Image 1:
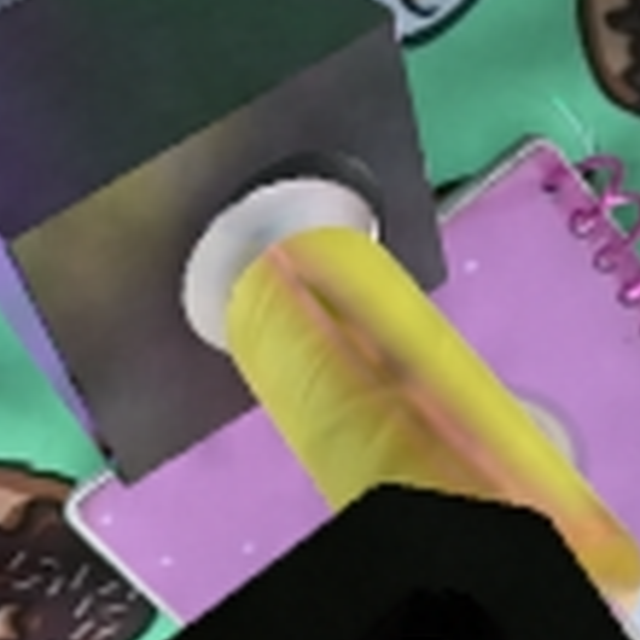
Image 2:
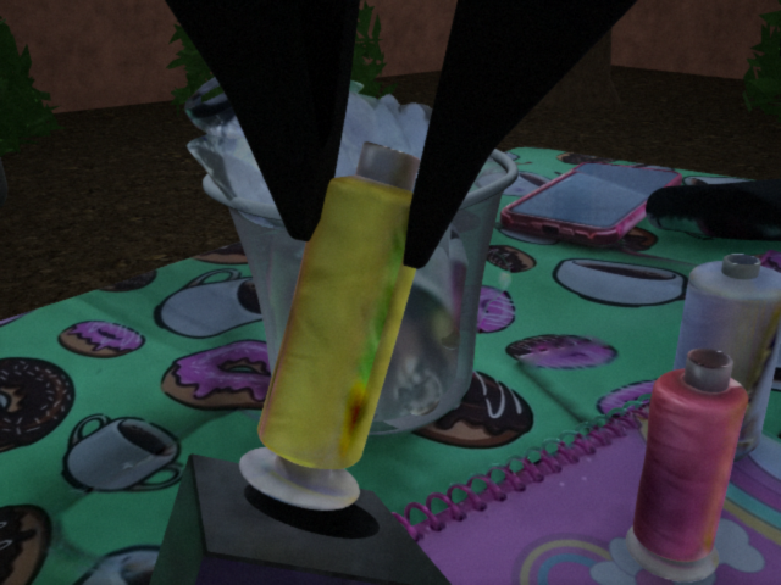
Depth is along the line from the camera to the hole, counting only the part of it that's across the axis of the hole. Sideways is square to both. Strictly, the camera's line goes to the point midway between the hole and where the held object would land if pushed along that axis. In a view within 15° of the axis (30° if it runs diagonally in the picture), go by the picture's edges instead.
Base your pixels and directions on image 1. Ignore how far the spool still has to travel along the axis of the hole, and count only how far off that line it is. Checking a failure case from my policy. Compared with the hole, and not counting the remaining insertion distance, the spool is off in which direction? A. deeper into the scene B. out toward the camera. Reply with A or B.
B
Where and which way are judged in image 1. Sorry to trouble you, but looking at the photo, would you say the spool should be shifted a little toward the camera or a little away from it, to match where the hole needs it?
away
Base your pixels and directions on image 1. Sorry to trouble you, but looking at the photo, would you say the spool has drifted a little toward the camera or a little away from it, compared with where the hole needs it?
toward
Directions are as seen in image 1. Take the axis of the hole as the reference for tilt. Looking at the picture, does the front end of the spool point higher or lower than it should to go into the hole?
higher
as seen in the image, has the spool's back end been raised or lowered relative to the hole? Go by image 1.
it's been lowered.
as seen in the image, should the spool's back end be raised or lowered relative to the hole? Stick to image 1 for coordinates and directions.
it should be raised.
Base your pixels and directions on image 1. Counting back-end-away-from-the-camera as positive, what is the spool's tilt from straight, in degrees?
-5.8 degrees
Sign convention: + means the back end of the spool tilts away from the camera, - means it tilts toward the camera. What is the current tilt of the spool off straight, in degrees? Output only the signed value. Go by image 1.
-5.8
